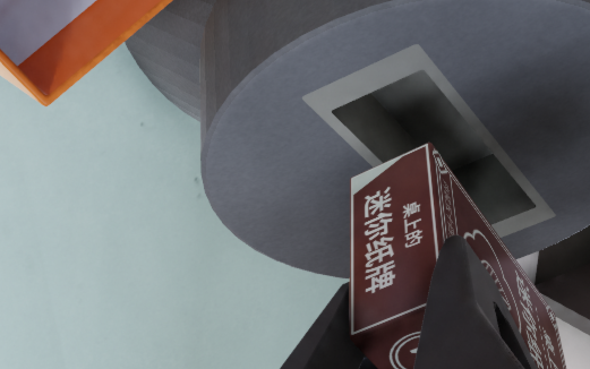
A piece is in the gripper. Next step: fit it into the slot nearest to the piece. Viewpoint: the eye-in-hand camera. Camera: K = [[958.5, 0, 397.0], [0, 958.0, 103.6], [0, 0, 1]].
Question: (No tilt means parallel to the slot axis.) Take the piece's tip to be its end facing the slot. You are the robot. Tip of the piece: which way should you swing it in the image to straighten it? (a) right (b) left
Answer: b
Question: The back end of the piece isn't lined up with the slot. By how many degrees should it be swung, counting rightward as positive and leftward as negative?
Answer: +3.5°
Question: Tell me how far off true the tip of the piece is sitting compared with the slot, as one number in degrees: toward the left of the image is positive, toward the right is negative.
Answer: -3.5°
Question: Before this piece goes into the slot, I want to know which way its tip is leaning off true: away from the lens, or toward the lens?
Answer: Away from the lens
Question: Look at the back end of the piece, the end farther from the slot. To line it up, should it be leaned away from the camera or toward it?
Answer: Away
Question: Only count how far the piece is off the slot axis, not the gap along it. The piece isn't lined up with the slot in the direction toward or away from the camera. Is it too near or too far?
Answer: Too far
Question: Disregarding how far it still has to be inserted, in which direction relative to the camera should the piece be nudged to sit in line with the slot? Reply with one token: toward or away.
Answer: toward
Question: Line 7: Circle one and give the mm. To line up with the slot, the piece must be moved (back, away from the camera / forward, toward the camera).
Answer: Forward, toward the camera, 3.2 mm
